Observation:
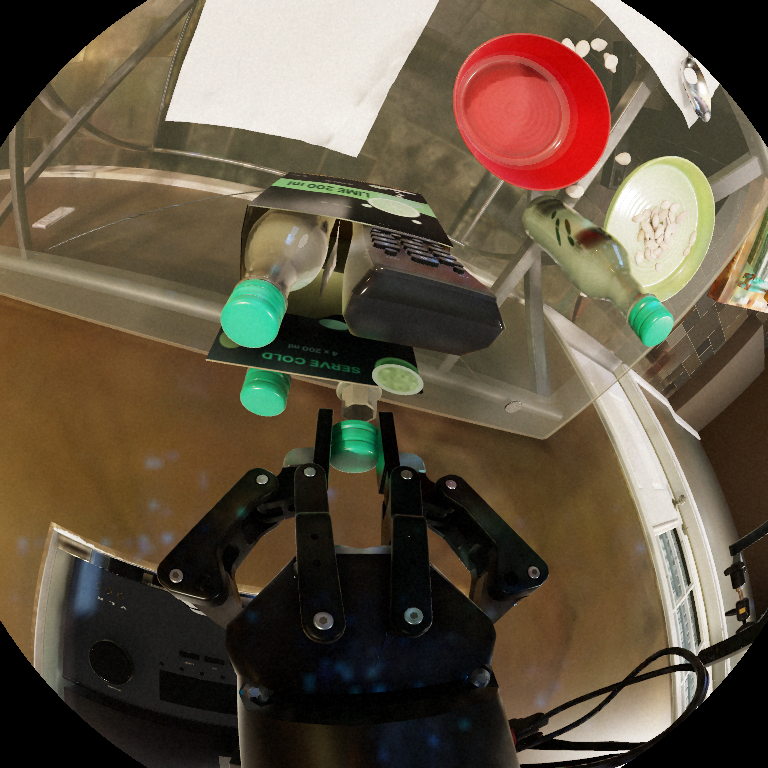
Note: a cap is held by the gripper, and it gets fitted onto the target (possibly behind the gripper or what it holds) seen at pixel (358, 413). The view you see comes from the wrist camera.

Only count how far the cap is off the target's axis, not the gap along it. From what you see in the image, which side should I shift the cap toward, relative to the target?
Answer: The right

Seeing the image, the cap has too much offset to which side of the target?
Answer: The left

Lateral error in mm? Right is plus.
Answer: -2.4 mm
